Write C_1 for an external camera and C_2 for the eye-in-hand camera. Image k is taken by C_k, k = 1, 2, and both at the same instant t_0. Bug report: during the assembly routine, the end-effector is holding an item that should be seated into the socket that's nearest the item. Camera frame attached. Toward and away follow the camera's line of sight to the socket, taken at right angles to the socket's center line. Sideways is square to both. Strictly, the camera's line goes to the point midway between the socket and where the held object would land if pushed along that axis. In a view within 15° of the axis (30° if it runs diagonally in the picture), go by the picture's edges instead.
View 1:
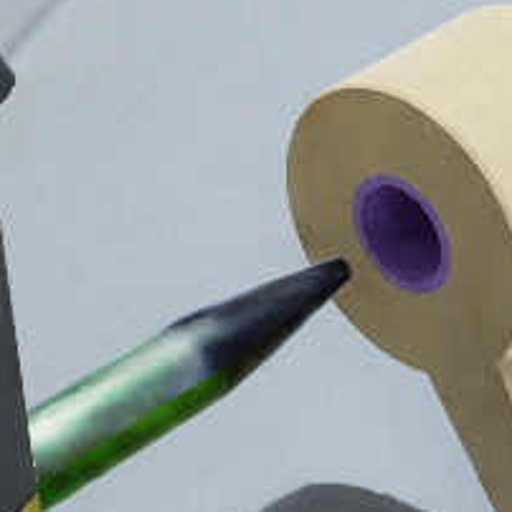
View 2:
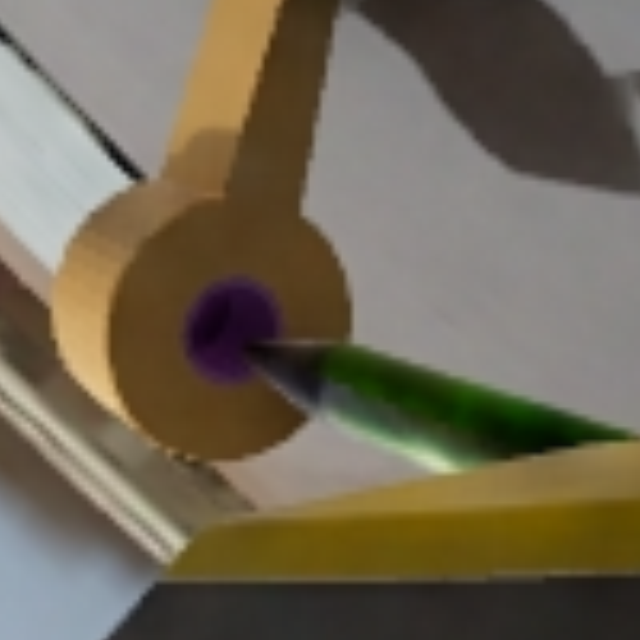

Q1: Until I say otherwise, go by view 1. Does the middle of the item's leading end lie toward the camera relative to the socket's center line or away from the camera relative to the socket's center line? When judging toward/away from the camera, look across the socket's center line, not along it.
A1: toward
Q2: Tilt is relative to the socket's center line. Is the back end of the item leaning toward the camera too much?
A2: No
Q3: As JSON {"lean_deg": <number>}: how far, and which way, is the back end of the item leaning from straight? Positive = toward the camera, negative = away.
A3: {"lean_deg": -6}
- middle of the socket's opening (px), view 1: (400, 234)
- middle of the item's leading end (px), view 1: (349, 264)
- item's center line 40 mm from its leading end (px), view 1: (57, 449)
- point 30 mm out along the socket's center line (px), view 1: (202, 354)
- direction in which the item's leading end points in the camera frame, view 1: [0.76, -0.45, 0.48]
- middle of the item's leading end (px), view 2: (248, 350)
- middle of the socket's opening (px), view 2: (234, 331)
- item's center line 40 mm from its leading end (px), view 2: (456, 426)
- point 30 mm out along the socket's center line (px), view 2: (346, 386)
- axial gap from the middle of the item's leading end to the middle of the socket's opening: 1.0 cm
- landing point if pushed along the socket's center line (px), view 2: (215, 334)
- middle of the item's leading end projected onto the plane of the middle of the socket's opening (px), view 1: (412, 226)
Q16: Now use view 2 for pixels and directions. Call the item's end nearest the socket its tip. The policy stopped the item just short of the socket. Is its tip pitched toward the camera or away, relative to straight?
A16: Its tip is pitched toward the camera.
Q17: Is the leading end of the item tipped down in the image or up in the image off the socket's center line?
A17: down
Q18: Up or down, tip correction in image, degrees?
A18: Up 4°
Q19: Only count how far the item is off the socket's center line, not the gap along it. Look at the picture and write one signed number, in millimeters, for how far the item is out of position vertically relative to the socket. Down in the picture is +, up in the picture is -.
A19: +1 mm
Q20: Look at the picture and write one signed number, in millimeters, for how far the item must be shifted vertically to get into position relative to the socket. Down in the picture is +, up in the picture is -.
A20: -1 mm
